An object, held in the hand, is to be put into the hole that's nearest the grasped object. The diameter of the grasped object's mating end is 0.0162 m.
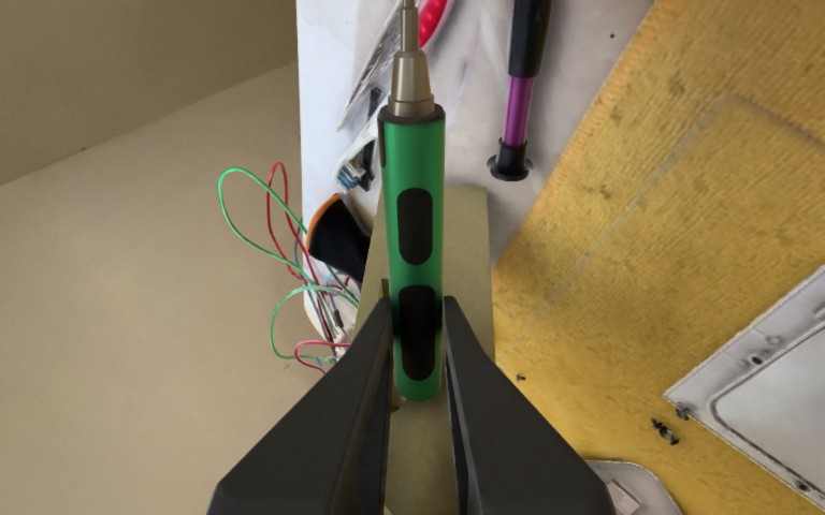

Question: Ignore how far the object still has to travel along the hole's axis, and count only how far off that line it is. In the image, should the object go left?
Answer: Yes

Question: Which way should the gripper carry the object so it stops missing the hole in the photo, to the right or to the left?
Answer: It should carry it to the left.

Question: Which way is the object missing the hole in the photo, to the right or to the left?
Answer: It's missing it to the right.

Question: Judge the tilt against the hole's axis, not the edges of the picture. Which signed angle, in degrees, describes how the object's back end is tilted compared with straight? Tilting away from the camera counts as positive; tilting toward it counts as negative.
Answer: +12°

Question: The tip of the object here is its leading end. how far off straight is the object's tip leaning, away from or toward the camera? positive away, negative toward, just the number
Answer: -12°
